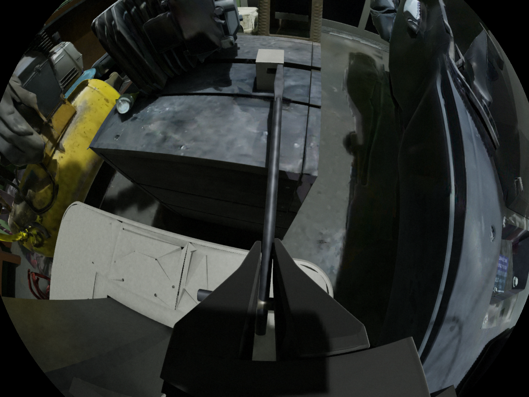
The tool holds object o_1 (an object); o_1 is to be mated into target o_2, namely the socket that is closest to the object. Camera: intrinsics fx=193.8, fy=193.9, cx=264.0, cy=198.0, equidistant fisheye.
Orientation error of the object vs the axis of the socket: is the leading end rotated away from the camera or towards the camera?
Towards
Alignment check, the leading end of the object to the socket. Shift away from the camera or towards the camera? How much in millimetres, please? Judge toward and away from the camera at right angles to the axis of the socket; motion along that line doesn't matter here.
Away, 15.7 mm
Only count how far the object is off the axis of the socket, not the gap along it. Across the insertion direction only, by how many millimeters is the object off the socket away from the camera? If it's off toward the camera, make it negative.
-15.7 mm
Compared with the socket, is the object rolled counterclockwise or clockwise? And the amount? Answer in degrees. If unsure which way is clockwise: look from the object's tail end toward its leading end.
Unclear from this view: somewhere between 24° clockwise and 15° counterclockwise. I'd look again from closer, or from another side.
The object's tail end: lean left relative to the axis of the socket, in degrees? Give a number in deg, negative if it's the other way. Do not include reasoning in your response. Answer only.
0
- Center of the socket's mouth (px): (272, 71)
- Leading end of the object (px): (280, 64)
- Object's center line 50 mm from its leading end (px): (278, 101)
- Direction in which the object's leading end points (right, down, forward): [0.08, -0.97, 0.23]
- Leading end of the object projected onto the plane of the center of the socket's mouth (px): (280, 59)
